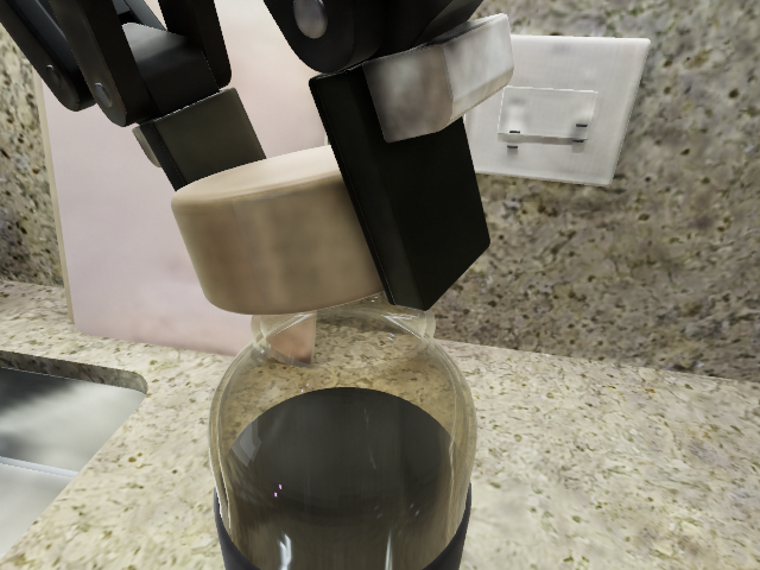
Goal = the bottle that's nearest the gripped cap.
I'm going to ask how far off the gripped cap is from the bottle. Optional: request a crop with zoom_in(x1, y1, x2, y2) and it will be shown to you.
zoom_in(140, 90, 530, 480)
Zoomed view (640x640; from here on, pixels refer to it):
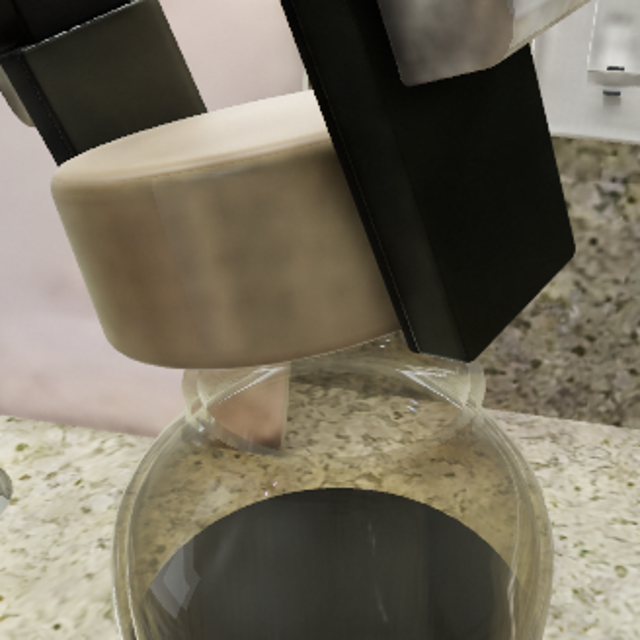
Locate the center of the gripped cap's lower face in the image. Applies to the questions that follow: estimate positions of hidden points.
(308, 284)
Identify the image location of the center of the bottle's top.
(336, 370)
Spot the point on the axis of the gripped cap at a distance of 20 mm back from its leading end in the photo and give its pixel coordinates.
(268, 126)
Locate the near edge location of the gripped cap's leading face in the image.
(298, 370)
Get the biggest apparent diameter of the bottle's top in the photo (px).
306 px
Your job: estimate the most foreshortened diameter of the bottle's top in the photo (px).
166 px
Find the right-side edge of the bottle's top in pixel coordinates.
(484, 368)
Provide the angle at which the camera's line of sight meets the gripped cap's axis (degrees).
72°
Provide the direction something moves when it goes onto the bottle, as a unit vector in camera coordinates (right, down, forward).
[-0.04, 0.87, 0.48]
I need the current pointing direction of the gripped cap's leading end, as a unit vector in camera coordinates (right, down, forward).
[0.19, 0.91, 0.38]
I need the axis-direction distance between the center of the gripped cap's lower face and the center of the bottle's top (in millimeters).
13.8 mm
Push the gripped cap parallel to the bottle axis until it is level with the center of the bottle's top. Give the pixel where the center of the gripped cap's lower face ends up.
(310, 375)
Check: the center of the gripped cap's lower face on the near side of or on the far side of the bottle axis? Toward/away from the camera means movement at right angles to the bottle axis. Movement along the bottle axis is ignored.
Near side
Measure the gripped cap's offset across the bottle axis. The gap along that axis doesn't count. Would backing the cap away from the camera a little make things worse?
No
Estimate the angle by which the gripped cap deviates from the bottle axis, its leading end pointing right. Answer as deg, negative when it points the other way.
12
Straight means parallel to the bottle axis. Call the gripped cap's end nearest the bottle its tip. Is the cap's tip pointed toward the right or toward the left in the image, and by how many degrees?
Toward the right, 12°
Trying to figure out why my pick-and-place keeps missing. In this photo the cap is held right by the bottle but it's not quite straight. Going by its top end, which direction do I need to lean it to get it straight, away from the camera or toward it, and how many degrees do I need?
Toward the camera, 7°
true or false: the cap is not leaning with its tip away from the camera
true
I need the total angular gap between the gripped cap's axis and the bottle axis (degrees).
14°
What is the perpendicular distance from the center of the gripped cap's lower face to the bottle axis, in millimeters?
3.7 mm
